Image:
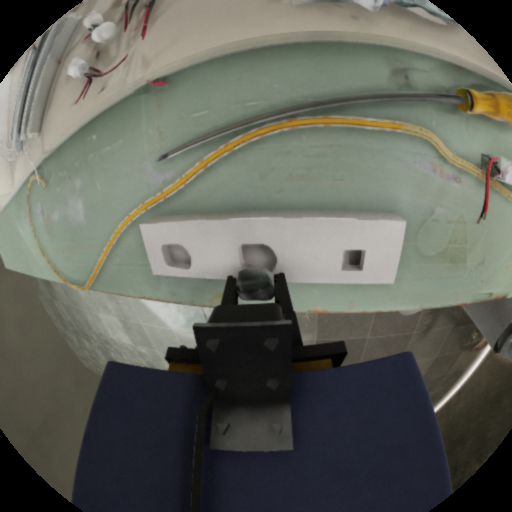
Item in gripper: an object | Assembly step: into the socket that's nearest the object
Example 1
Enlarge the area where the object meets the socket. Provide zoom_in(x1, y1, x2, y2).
zoom_in(190, 220, 290, 320)
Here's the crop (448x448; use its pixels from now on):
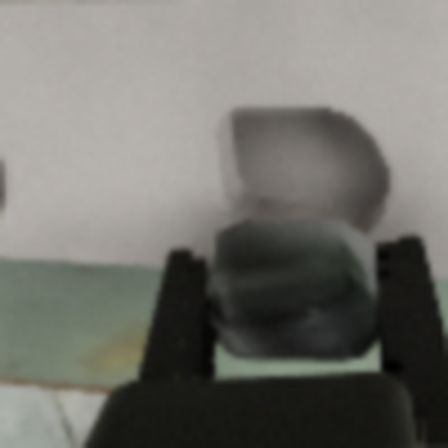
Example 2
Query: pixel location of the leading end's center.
(299, 263)
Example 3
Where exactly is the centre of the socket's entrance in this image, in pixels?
(303, 173)
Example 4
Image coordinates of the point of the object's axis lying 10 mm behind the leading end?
(300, 305)
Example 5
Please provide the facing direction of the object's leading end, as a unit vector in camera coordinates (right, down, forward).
[0.00, -0.57, 0.82]
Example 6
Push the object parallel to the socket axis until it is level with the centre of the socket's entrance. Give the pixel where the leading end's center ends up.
(305, 247)
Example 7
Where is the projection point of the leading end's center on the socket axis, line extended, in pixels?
(297, 188)
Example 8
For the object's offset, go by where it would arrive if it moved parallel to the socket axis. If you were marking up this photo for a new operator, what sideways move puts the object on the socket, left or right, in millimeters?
Left, 4.9 mm
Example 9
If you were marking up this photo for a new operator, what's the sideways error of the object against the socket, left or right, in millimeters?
Right, 4.9 mm
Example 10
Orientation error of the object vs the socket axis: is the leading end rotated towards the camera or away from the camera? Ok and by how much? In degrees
5 deg towards
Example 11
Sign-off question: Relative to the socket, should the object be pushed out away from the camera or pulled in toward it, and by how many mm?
In toward the camera, 13.0 mm
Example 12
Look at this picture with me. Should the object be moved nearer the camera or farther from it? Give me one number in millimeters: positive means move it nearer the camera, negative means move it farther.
+13.0 mm
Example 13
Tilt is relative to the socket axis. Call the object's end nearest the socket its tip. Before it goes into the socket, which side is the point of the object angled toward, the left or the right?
It's angled toward the left.
